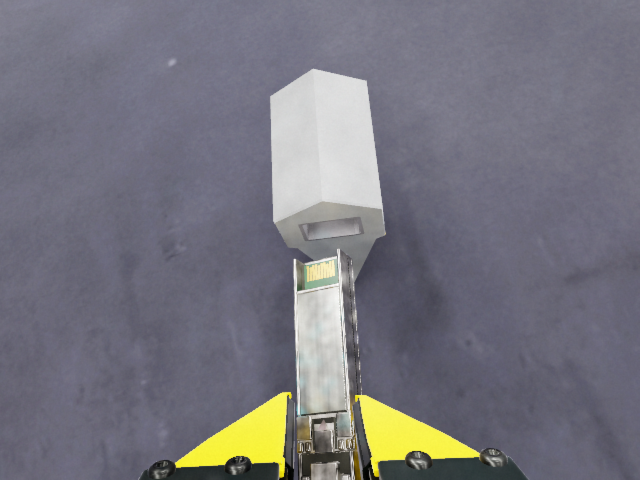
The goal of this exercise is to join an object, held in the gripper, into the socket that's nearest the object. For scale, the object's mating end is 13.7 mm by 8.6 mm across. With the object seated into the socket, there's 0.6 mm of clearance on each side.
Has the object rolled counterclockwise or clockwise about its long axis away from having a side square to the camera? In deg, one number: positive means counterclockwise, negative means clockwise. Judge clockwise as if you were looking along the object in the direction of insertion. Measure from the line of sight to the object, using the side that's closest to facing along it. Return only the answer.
25
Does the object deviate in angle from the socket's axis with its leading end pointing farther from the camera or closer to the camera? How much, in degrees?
0°
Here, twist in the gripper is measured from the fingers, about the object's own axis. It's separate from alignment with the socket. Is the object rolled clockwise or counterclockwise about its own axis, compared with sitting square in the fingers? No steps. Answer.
Counterclockwise
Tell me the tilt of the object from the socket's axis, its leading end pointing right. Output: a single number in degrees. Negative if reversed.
1
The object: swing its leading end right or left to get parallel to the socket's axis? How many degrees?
Left, 1°
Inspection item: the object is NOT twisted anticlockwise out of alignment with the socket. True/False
False
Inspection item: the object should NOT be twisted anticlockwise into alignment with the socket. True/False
True
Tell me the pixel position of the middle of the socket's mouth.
[331, 229]
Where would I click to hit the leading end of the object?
[322, 256]
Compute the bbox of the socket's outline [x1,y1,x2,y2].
[301, 217, 360, 240]
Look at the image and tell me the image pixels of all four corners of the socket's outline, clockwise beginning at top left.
[301, 225], [357, 217], [360, 233], [308, 240]
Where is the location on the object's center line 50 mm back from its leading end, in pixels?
[333, 463]
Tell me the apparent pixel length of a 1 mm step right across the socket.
3.7
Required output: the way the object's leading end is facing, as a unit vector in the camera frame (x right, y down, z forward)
[-0.04, -0.91, 0.42]
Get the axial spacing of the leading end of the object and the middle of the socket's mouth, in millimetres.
8.1 mm
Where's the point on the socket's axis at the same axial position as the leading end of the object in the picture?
[334, 256]
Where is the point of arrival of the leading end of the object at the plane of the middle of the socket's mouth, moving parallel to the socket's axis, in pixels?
[320, 229]
